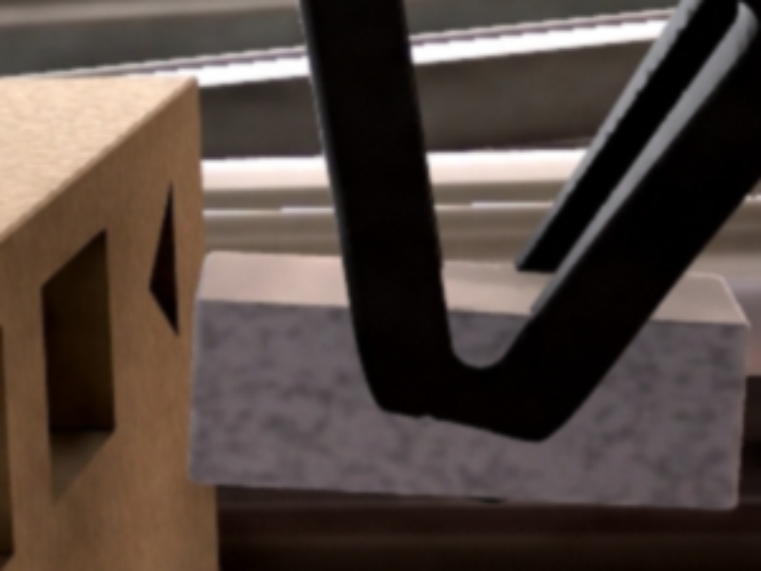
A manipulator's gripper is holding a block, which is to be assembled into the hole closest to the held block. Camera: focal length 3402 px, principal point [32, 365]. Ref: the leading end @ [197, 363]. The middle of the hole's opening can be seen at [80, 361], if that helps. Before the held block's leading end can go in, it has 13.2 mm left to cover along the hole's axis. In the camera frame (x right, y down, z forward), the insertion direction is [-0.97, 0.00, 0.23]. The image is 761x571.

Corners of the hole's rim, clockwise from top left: [40, 286], [105, 226], [115, 430], [52, 507]
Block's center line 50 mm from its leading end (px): [655, 384]
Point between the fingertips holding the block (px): [439, 463]
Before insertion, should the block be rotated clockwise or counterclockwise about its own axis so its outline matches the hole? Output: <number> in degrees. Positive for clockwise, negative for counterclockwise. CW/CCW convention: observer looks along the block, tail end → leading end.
-1
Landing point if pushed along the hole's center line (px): [80, 363]
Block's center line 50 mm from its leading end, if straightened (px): [657, 362]
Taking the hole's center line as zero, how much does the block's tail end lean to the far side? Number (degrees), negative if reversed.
8
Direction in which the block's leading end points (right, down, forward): [-1.00, -0.05, 0.08]
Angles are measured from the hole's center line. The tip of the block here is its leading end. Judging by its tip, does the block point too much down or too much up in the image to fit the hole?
up
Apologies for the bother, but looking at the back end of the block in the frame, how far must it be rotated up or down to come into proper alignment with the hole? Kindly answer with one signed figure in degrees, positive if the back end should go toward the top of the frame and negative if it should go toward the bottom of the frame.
+3°
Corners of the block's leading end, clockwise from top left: [206, 250], [199, 421], [187, 484], [194, 300]
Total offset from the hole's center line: 0.2 mm
